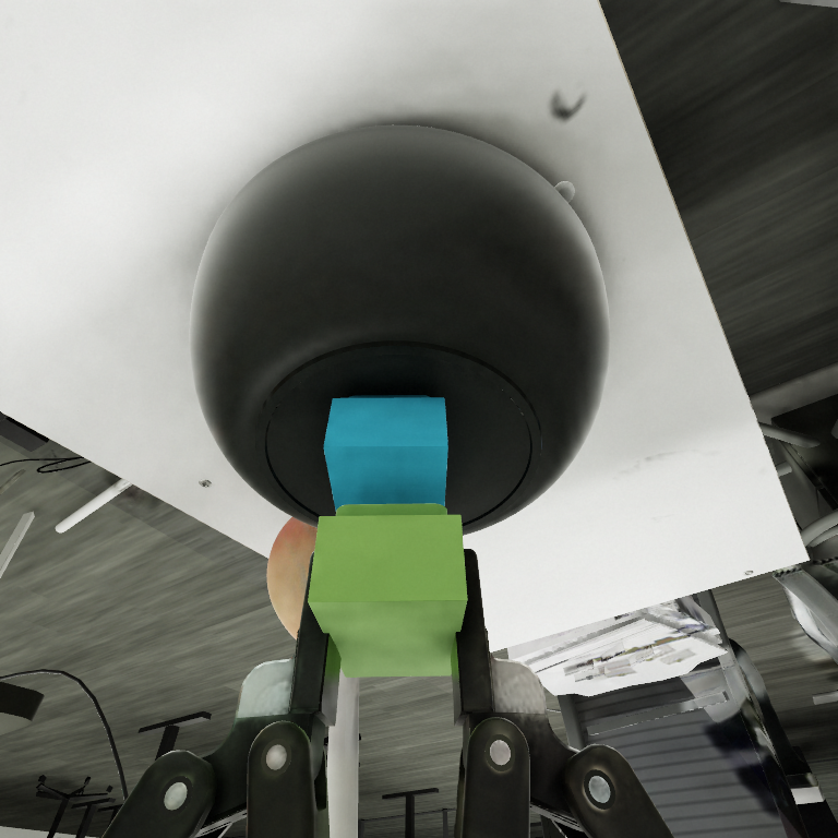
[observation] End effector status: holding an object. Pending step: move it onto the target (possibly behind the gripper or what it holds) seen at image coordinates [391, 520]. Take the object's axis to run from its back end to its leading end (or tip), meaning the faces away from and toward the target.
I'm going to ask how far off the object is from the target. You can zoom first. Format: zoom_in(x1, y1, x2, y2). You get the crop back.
zoom_in(160, 370, 540, 750)
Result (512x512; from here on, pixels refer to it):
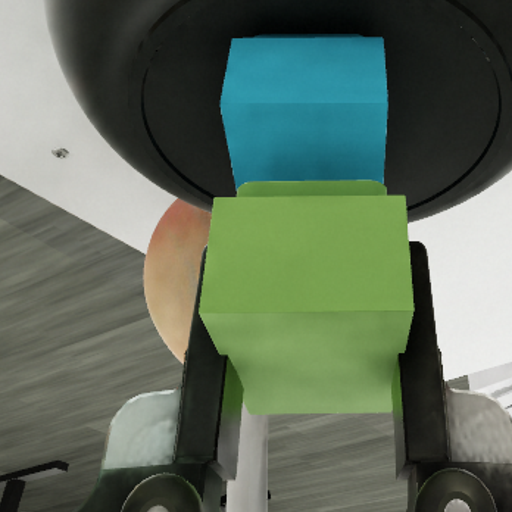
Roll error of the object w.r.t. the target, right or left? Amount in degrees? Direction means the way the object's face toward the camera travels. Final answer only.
0 deg
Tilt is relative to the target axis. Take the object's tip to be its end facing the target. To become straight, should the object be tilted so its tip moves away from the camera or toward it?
It should be tilted so its tip moves away from the camera.
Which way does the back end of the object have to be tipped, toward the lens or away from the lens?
Toward the lens
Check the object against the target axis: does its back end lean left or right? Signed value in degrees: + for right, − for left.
+1
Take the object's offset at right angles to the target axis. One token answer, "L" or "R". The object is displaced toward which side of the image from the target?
R
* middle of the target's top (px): [310, 203]
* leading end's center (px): [317, 250]
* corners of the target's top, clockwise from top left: [217, 103], [389, 102], [379, 276], [253, 277]
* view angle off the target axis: 55 deg
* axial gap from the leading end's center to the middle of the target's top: 12.3 mm
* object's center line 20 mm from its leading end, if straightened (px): [314, 346]
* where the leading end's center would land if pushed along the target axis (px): [318, 201]
